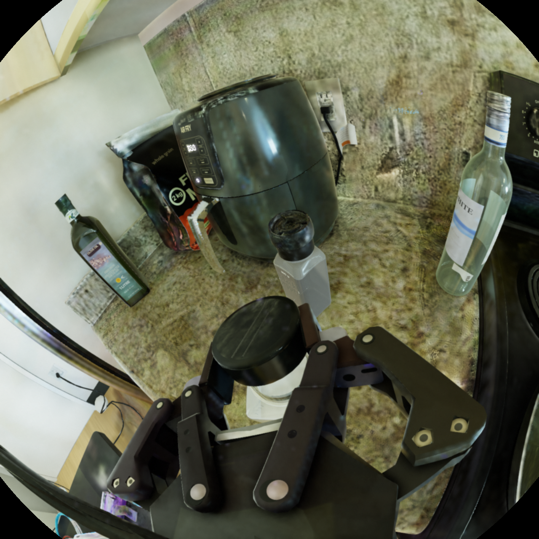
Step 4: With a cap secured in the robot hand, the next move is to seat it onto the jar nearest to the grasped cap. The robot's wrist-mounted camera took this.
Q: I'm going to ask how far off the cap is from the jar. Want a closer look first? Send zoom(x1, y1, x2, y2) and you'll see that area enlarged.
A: zoom(180, 280, 350, 450)
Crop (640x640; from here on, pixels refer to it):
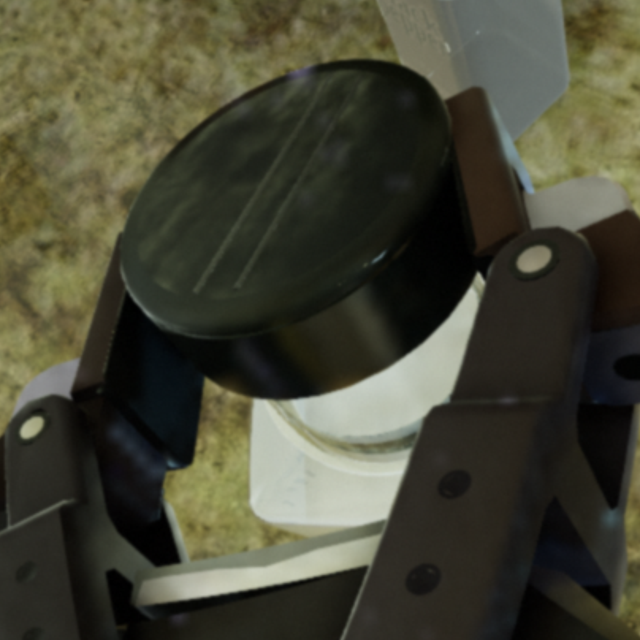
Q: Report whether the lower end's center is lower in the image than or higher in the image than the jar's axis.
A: lower
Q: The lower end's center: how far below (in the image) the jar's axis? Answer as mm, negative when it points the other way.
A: 1.5
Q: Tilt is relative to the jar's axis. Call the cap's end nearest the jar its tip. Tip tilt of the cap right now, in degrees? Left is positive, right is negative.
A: -11°
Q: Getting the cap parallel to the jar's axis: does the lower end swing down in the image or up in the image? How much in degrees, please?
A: 18 deg up
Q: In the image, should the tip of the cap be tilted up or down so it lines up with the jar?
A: up
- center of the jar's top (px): (363, 324)
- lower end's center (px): (329, 257)
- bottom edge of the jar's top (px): (364, 444)
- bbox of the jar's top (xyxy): [246, 215, 486, 442]
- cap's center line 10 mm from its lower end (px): (300, 216)
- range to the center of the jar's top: 17.7 cm
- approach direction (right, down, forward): [0.27, 0.66, 0.70]
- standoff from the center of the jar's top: 37.2 mm
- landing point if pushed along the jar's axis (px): (382, 330)
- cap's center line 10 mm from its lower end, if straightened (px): (310, 231)
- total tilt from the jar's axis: 21 deg
